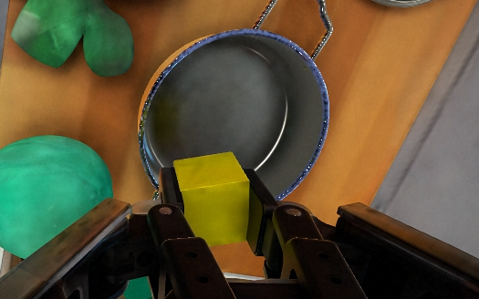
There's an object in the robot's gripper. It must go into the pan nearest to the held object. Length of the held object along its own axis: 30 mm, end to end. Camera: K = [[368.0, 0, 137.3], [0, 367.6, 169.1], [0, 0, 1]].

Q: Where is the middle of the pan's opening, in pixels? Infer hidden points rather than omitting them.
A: (236, 133)
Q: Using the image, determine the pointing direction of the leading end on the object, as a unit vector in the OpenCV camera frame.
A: [-0.06, -0.41, 0.91]
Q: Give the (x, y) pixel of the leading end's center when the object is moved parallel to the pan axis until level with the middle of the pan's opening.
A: (193, 168)
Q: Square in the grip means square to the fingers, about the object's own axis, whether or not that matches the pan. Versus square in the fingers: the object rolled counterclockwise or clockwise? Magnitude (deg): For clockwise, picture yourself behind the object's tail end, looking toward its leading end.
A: counterclockwise, 7.6°
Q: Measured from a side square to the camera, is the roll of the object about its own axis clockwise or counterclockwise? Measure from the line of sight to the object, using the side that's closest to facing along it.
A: clockwise
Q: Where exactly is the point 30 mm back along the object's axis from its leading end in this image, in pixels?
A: (220, 216)
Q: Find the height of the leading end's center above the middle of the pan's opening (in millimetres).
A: 18.0 mm
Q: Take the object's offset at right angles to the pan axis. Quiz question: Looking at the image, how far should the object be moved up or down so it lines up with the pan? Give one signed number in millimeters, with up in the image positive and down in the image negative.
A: +17.8 mm
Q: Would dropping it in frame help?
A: No
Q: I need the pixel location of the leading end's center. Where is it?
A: (203, 183)
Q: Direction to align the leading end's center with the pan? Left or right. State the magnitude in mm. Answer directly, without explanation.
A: right, 21.2 mm
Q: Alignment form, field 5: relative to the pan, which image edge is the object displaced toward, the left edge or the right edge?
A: Left edge
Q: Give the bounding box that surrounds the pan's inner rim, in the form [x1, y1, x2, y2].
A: [143, 34, 325, 216]
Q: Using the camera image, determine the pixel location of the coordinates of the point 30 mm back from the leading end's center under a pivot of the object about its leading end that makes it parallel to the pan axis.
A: (225, 214)
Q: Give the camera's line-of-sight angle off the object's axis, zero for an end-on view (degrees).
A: 29.5°
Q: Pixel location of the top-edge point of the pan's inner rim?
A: (246, 34)
